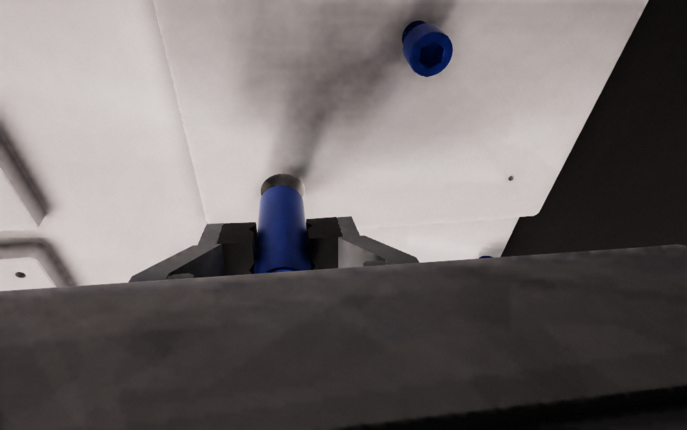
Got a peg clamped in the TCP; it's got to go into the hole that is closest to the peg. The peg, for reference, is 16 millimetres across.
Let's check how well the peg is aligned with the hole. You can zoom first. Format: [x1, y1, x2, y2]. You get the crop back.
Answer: [190, 130, 380, 320]
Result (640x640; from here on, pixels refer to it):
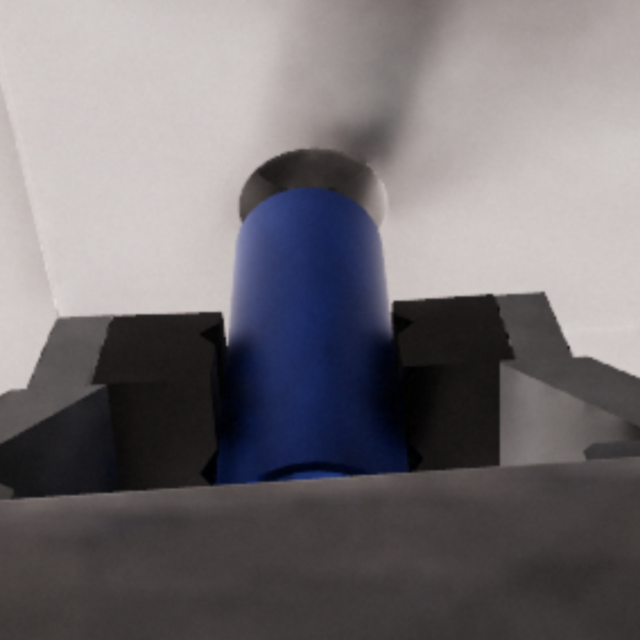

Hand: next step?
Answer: Tilt the peg's back end 13° away from the camera, pivoting on its leading end. Shift the peg 0.8 mm right and 1.6 mm away from the camera. Then guide it straight in.

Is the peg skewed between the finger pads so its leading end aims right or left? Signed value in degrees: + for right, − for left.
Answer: 0
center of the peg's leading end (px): x=309, y=251
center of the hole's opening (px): x=313, y=207
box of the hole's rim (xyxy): [239, 149, 386, 262]
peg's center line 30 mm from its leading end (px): x=312, y=408
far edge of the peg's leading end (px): x=313, y=313
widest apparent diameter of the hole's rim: 146 px
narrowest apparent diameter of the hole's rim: 112 px
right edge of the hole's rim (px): x=387, y=203
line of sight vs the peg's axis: 28°
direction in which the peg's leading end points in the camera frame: [-0.14, -0.50, 0.85]
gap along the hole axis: 9.5 mm
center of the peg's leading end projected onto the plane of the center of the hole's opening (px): x=306, y=197
